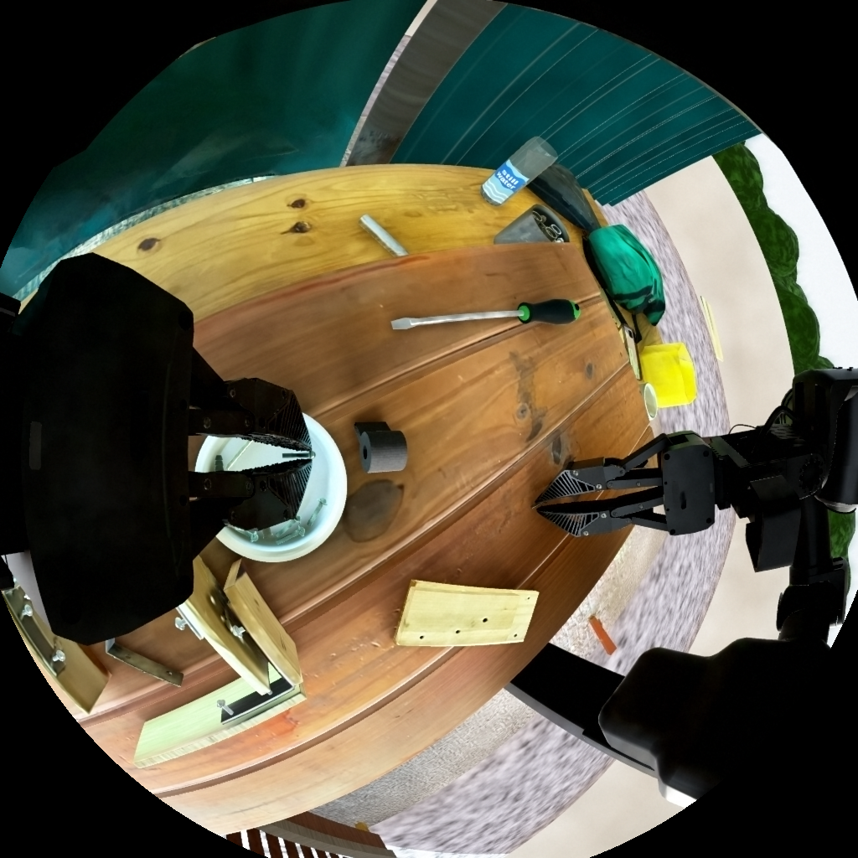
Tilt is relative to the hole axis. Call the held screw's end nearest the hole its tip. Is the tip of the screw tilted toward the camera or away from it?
toward
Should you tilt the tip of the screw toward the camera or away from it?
away
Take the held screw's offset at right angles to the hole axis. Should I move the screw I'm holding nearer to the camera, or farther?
I should move it nearer.
